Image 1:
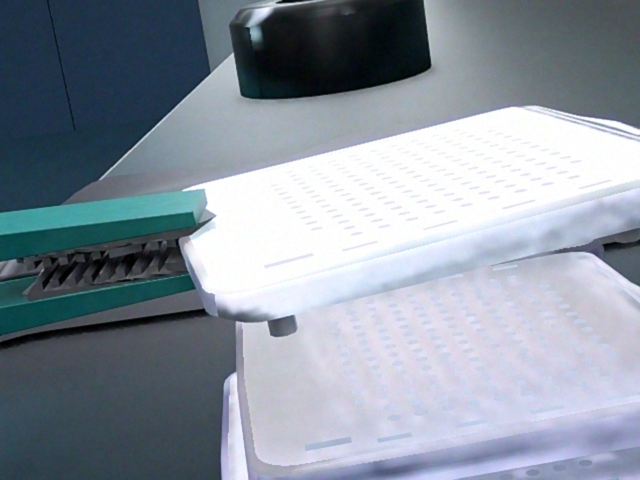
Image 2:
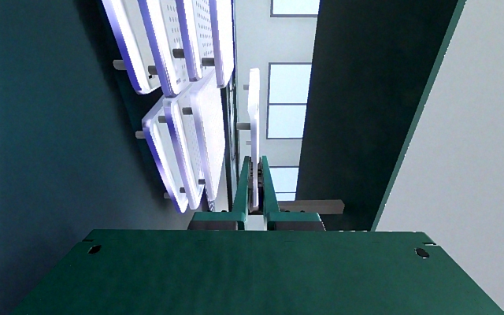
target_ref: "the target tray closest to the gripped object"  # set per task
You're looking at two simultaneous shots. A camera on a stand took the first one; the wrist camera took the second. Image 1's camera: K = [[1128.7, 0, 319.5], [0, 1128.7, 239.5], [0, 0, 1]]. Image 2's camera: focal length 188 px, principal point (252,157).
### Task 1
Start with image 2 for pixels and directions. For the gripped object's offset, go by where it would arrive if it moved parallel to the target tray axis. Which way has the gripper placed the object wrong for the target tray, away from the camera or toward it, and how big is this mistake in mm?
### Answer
Toward the camera, 6.8 mm.

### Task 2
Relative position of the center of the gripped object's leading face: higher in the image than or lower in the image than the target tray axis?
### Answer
lower

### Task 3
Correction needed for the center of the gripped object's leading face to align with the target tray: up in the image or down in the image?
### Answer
up
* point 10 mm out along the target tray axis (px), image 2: (225,130)
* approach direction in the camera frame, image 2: [-1.00, 0.01, -0.02]
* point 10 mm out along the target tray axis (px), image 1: (452,306)
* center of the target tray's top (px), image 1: (456,340)
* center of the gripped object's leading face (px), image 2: (242,136)
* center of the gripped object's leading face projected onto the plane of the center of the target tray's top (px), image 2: (216,137)

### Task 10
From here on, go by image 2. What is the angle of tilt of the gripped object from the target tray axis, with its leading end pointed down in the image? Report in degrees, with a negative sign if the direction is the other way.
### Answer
-1
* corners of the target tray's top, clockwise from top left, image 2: (218,67), (225,146), (215,205), (197,95)
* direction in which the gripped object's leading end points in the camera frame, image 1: [0.21, 0.94, 0.26]
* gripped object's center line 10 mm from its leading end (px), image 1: (404,208)
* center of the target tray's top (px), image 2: (217,130)
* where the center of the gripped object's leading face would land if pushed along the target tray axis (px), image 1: (425,350)

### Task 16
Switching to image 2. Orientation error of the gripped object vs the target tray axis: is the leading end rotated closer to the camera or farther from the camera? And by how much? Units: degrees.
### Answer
3° farther

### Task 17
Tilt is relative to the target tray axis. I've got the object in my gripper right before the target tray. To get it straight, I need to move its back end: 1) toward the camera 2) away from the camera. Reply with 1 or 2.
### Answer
2
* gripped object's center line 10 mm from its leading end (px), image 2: (251,136)
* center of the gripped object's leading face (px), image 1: (411,244)

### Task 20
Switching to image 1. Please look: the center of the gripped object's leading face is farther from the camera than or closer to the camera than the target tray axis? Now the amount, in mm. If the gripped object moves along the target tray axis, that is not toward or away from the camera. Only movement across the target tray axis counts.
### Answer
4.6 mm closer

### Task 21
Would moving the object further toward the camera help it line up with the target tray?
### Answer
No
